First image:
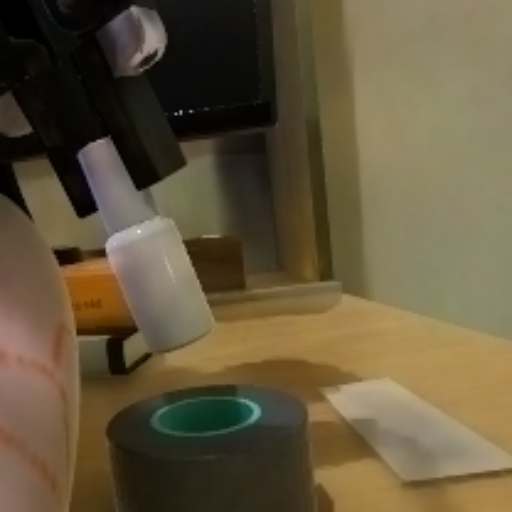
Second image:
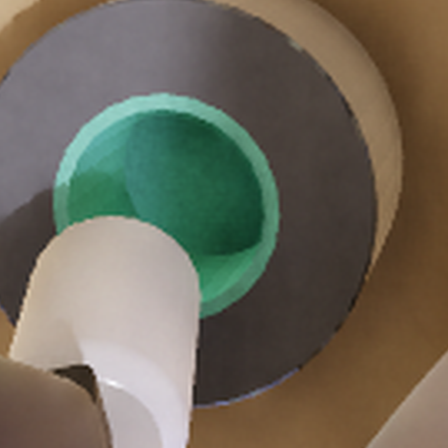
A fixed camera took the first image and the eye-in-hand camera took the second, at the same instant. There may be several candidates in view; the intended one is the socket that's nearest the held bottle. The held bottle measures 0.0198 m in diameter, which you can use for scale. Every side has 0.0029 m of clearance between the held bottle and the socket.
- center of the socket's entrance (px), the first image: (205, 414)
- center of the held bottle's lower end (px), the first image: (182, 340)
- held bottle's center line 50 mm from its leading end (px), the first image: (111, 167)
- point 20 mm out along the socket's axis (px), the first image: (197, 342)
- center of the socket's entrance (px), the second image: (164, 211)
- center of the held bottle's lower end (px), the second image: (116, 289)
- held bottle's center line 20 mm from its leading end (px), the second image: (100, 375)
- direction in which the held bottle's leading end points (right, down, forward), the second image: [0.10, -0.51, 0.85]
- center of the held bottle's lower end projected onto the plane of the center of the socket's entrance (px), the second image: (156, 249)
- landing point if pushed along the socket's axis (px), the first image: (190, 411)
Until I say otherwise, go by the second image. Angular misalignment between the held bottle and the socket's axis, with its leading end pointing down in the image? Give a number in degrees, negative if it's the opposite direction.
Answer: -12
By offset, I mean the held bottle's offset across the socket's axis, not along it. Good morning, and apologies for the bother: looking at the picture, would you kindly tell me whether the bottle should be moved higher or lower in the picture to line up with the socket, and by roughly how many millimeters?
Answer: Higher, by 5.2 mm
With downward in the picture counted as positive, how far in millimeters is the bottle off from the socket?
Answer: +5.2 mm
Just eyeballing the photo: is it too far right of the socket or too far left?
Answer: It's too far left.
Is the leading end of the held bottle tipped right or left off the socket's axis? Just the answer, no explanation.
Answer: left
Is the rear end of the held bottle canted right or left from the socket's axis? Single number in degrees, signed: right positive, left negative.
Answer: 10
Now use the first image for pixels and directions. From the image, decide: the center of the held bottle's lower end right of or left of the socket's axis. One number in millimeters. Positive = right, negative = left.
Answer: -3.8
